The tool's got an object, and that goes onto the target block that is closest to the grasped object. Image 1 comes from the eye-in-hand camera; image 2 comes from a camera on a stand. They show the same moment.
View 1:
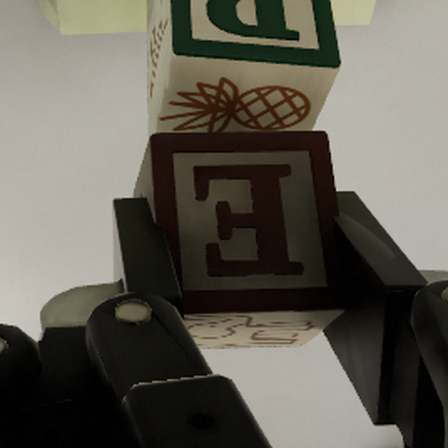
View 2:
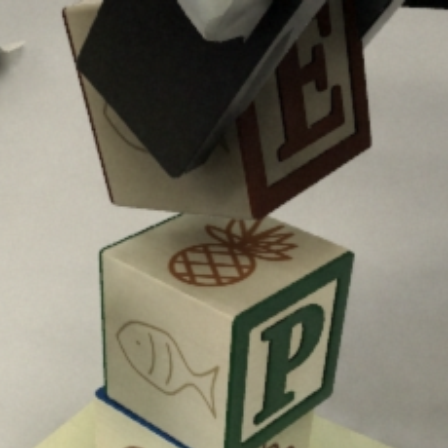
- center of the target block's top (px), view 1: (239, 111)
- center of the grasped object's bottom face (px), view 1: (223, 163)
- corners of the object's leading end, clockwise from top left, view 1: (149, 131), (328, 129), (286, 189), (132, 192)
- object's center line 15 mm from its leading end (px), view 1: (231, 246)
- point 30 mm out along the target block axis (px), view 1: (252, 257)
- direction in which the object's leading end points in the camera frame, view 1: [-0.04, -0.91, 0.41]
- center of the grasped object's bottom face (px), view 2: (240, 177)
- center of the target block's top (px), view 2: (227, 249)
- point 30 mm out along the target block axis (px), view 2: (238, 57)
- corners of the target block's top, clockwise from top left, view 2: (96, 249), (219, 193), (357, 250), (236, 320)
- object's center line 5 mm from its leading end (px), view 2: (234, 145)
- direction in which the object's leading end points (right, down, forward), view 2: [0.22, 0.82, 0.53]
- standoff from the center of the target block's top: 10.9 mm
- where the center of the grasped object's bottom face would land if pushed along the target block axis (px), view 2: (236, 240)
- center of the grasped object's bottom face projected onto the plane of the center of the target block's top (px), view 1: (219, 114)
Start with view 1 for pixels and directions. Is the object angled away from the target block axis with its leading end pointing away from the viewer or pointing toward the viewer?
toward
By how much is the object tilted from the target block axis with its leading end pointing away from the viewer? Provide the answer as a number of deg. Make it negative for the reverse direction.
-14
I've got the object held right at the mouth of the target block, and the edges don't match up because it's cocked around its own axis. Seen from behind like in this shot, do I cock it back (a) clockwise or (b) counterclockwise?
a
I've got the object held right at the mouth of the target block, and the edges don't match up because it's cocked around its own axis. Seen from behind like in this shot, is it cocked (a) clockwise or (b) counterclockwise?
b
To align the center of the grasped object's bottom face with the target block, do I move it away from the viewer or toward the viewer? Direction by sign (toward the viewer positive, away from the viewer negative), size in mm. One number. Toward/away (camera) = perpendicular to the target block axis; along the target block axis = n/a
0.2
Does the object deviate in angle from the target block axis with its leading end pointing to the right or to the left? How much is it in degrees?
1° left
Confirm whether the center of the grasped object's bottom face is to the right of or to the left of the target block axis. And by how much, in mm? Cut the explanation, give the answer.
3.7 mm left
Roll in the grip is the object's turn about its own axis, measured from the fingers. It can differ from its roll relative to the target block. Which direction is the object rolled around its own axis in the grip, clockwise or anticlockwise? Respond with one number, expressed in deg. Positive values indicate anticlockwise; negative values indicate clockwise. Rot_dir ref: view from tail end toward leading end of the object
-2
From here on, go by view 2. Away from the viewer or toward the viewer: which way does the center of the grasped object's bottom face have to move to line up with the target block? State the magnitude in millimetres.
3.4 mm toward
